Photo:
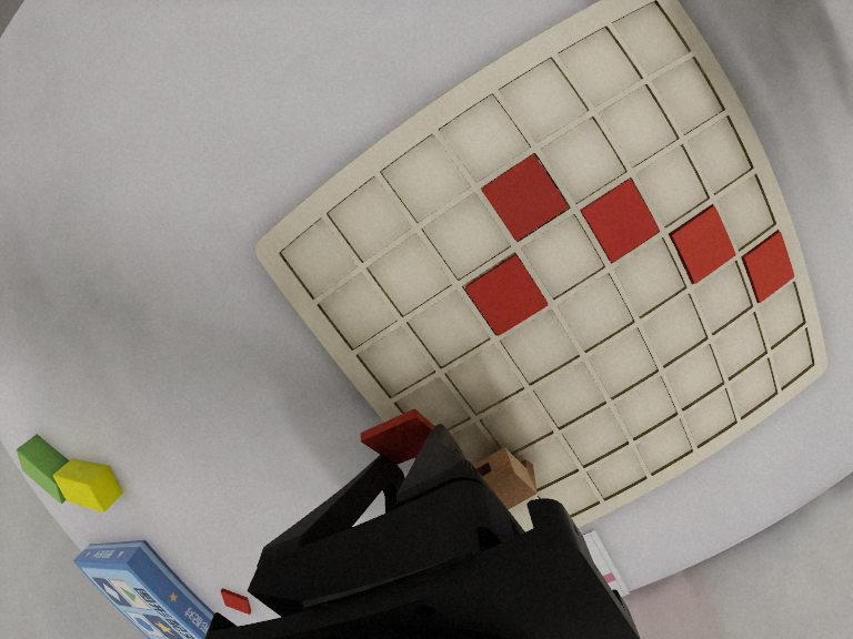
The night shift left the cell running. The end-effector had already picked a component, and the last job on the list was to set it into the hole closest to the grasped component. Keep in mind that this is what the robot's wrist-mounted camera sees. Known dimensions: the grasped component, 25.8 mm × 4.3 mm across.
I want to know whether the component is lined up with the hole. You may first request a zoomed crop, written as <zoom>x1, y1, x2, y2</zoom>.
<zoom>350, 350, 560, 560</zoom>
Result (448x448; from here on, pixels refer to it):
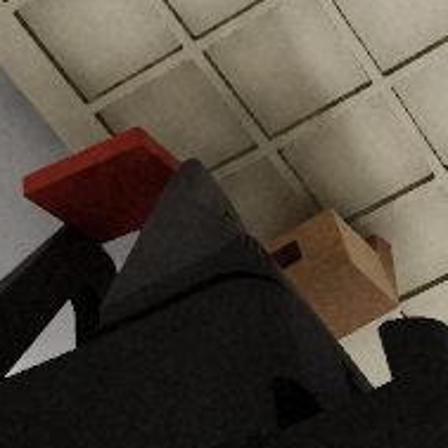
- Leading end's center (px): x=151, y=215
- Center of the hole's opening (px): x=246, y=278
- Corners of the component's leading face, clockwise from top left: x=96, y=228, x=206, y=182, x=210, y=201, x=98, y=246
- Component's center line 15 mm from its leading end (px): x=111, y=185
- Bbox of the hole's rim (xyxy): [193, 239, 302, 316]
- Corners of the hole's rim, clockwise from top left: x=193, y=297, x=296, y=239, x=302, y=258, x=197, y=316
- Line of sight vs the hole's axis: 41°
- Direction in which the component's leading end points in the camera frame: [0.50, 0.59, 0.63]
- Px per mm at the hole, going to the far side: 3.5
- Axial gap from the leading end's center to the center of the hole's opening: 0.0283 m
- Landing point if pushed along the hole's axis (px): x=227, y=274
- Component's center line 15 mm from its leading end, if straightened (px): x=105, y=178

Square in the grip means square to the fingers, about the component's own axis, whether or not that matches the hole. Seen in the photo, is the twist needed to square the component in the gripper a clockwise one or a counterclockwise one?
It's a counterclockwise twist.

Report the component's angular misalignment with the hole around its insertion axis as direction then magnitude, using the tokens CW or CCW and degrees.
CW 7

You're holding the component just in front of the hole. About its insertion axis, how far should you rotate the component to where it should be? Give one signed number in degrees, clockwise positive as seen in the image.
-7°

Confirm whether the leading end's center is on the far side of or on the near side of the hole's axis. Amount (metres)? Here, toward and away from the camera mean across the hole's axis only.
Far side, 0.0053 m

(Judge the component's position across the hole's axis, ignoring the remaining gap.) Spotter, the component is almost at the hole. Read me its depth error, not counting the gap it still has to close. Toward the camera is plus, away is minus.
-5.3 mm

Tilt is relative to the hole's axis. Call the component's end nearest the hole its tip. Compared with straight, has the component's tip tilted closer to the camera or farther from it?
Farther from the camera.

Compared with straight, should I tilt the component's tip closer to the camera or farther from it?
Closer to the camera.
